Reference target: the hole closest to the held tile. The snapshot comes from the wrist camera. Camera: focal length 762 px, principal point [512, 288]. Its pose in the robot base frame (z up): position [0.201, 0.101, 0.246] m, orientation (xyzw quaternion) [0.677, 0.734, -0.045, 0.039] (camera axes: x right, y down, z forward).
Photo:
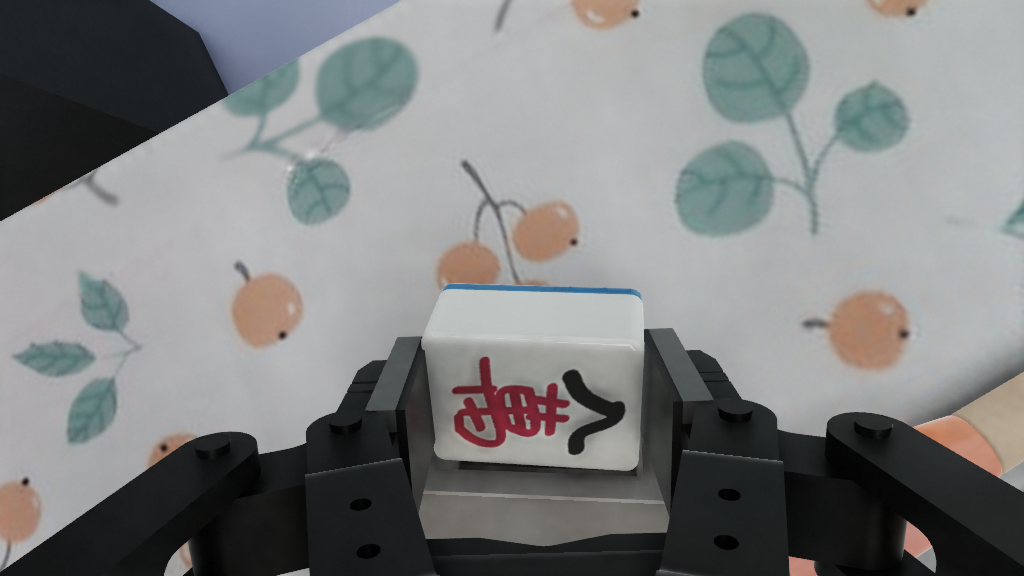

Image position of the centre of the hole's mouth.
[541, 437]
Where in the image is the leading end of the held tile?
[539, 434]
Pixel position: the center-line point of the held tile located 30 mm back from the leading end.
[535, 319]
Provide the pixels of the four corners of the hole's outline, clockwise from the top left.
[452, 403], [639, 408], [643, 476], [434, 468]
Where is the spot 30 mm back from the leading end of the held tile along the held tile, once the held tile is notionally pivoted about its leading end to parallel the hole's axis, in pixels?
[534, 318]
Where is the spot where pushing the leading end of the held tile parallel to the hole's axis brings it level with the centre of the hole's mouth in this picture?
[539, 441]
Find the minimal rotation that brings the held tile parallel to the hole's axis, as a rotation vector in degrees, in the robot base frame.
[0, -1, 0]
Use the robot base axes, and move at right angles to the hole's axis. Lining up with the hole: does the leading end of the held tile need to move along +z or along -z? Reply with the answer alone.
-z
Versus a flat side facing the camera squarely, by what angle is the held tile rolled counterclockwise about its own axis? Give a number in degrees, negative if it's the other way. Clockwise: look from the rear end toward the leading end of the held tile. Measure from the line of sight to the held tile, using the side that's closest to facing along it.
-7
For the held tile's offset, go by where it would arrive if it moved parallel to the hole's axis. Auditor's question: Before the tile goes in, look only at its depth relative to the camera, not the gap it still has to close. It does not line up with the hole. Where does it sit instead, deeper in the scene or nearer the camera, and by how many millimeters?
Nearer the camera, 1.5 mm
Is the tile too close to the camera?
Yes.
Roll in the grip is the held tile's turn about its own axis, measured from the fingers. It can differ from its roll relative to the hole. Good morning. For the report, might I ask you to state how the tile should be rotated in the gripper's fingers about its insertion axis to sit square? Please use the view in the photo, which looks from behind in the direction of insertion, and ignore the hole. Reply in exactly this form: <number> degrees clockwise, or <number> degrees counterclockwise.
7 degrees counterclockwise
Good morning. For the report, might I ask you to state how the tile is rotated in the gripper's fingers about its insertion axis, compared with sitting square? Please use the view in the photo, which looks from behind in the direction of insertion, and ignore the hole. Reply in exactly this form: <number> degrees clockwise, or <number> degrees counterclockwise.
7 degrees clockwise
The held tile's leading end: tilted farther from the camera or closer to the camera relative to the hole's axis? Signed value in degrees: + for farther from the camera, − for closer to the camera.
1
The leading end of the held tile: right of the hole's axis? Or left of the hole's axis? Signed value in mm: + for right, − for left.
-0.4
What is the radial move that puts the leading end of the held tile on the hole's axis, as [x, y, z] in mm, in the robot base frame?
[-0.8, 0.2, -1.4]
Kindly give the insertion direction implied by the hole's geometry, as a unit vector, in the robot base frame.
[0.87, 0.06, -0.49]
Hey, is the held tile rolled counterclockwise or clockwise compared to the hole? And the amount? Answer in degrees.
Clockwise, 1°
